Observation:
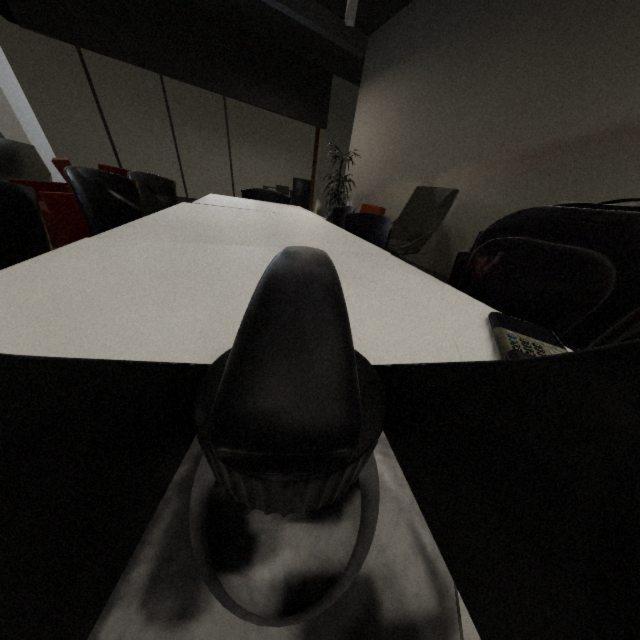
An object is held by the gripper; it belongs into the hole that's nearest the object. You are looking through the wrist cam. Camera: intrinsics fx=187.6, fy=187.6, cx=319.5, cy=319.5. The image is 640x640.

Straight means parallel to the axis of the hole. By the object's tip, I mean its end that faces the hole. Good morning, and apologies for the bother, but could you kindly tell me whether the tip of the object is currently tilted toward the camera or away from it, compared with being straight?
Toward
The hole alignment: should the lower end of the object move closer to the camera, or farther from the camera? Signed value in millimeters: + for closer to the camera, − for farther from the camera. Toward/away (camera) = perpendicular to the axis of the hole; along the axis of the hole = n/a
15.1
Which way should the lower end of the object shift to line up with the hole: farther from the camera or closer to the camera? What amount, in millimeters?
closer, 15.1 mm
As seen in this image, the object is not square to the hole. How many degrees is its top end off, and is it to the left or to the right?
2 degrees, to the left
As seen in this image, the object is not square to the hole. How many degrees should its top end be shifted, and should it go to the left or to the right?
2 degrees, to the right
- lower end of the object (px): [294, 411]
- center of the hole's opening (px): [292, 460]
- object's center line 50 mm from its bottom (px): [301, 307]
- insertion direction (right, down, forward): [-0.13, 0.81, 0.57]
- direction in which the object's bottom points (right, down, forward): [-0.10, 0.89, 0.44]
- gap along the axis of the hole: 10.2 mm
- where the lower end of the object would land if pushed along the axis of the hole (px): [293, 422]
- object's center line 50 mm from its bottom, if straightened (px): [304, 319]
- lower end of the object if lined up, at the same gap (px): [294, 450]
